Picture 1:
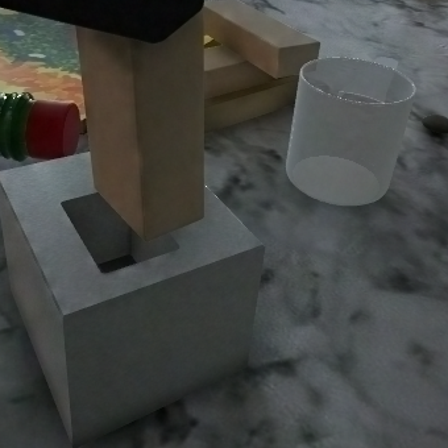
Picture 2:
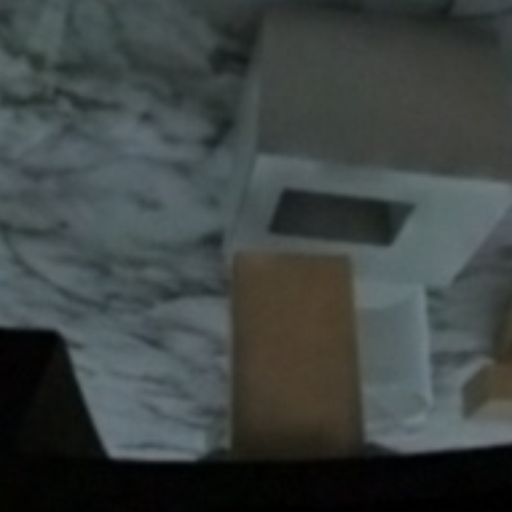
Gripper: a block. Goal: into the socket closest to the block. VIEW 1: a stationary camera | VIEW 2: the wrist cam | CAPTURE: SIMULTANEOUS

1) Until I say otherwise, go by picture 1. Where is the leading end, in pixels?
(147, 203)
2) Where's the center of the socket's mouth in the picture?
(118, 224)
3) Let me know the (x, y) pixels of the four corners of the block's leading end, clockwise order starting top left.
(93, 188), (148, 169), (205, 219), (145, 245)
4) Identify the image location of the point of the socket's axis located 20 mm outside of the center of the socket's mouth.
(117, 155)
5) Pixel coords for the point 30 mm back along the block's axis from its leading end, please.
(139, 81)
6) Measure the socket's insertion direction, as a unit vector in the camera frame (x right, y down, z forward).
[-0.08, 0.86, 0.50]
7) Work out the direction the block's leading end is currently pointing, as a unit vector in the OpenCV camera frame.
[-0.01, 0.87, 0.49]
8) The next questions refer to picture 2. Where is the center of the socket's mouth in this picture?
(340, 219)
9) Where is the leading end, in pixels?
(289, 268)
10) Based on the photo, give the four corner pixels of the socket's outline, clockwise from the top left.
(283, 187), (417, 203), (390, 246), (266, 233)
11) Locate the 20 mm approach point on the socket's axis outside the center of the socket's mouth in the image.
(340, 298)
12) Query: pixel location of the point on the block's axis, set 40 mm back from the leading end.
(293, 442)
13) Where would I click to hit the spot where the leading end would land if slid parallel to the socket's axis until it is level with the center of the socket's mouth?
(291, 220)
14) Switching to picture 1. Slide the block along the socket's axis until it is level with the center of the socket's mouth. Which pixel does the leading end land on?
(146, 246)
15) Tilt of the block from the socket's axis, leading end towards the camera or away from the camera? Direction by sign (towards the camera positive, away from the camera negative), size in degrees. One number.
1
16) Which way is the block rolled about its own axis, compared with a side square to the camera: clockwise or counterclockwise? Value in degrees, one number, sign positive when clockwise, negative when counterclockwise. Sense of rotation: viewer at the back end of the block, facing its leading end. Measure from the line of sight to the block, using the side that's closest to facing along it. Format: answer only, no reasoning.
-28
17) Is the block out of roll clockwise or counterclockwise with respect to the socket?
Counterclockwise
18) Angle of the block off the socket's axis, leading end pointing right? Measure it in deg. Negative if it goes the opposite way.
4
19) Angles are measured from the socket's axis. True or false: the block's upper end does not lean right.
true
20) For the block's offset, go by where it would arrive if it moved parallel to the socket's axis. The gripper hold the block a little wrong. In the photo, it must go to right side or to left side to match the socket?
Left side
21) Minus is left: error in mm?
7 mm
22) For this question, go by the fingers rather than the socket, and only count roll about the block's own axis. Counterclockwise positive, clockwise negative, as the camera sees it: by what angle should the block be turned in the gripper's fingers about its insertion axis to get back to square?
7°
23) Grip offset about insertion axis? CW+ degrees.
+7°
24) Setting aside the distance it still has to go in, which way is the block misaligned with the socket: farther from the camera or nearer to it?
Nearer
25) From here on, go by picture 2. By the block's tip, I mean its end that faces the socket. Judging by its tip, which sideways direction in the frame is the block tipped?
Left
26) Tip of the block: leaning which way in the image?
Left
